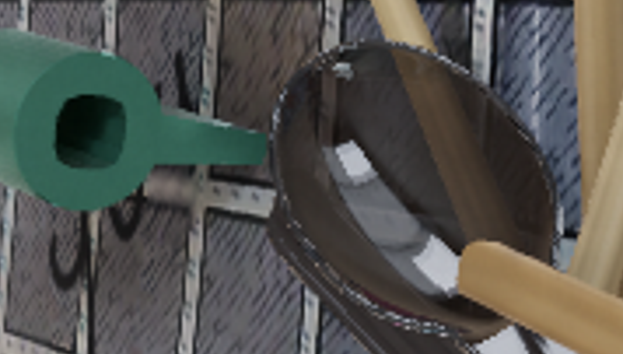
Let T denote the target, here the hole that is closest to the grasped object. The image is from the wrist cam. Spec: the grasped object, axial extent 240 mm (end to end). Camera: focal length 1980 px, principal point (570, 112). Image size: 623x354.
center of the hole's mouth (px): (90, 132)
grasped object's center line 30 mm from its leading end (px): (617, 335)
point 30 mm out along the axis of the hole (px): (171, 160)
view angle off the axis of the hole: 26.1°
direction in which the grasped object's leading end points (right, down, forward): [-0.57, -0.20, 0.80]
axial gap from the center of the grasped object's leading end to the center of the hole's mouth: 110.2 mm
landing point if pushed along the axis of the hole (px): (104, 137)
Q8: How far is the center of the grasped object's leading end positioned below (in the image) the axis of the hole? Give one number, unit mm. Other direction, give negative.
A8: 0.1
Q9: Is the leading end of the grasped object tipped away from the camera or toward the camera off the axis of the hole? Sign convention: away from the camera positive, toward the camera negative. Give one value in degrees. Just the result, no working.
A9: 1.4
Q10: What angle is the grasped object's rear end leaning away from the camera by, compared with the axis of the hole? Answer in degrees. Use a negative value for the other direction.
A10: -1.4
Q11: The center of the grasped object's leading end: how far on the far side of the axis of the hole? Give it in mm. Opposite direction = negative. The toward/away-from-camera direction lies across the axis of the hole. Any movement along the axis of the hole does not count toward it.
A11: 2.7
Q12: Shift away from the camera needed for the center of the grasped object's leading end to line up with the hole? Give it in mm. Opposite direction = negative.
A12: -2.7
